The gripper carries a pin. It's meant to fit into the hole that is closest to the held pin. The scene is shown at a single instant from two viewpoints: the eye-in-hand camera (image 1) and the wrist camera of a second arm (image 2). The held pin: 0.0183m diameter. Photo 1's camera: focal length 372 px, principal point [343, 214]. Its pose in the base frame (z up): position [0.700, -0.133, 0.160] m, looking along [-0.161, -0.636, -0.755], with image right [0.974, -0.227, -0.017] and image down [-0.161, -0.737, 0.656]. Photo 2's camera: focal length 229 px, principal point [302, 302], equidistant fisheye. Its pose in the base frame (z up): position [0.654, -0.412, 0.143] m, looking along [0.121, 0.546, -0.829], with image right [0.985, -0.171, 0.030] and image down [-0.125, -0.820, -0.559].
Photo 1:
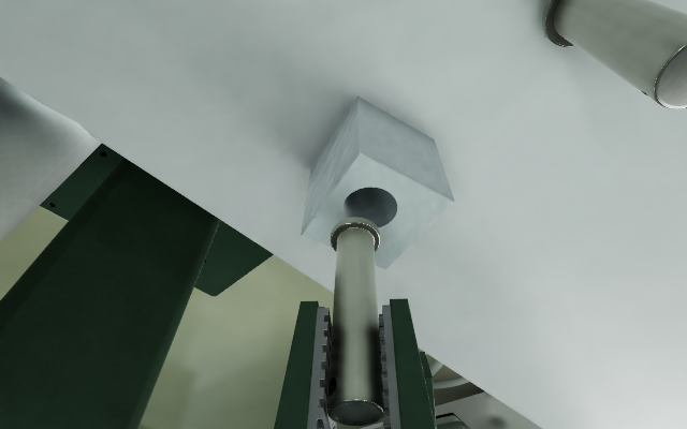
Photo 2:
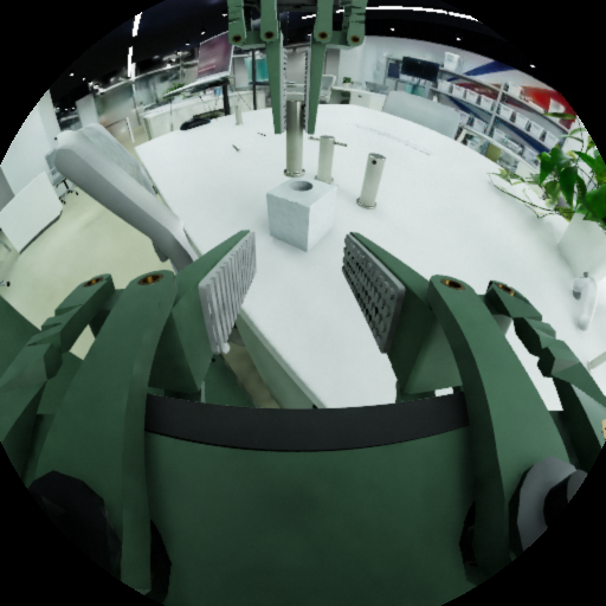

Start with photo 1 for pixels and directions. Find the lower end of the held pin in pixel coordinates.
[355, 235]
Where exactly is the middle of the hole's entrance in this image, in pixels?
[370, 209]
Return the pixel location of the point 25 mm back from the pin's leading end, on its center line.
[355, 287]
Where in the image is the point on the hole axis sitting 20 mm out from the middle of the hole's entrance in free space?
[372, 245]
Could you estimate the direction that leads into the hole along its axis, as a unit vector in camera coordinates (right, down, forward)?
[0.02, -0.66, 0.75]
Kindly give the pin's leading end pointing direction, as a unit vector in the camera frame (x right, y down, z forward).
[0.03, -0.61, 0.79]
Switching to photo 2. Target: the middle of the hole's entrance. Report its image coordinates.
[300, 185]
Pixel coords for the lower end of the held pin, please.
[294, 174]
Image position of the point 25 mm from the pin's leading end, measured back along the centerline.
[294, 146]
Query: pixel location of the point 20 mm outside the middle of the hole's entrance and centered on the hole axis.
[301, 165]
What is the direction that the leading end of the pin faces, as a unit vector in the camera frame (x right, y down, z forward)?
[-0.02, 0.61, 0.80]
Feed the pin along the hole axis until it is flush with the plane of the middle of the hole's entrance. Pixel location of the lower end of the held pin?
[294, 186]
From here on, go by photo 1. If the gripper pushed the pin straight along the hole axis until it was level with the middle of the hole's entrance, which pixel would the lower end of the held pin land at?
[355, 213]
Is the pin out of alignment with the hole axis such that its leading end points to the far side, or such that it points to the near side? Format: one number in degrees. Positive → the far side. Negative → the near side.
3
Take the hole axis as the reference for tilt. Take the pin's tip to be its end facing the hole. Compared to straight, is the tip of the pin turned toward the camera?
No
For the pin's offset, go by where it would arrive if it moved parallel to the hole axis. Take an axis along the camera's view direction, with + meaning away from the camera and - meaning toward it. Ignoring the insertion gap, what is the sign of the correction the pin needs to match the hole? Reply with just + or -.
-
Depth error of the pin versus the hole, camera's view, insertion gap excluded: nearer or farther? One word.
farther
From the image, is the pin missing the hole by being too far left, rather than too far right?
Yes
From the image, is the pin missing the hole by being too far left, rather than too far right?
Yes
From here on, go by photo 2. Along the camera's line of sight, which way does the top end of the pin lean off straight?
Away from the camera
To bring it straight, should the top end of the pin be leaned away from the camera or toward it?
Lean it 3 degrees toward the camera.
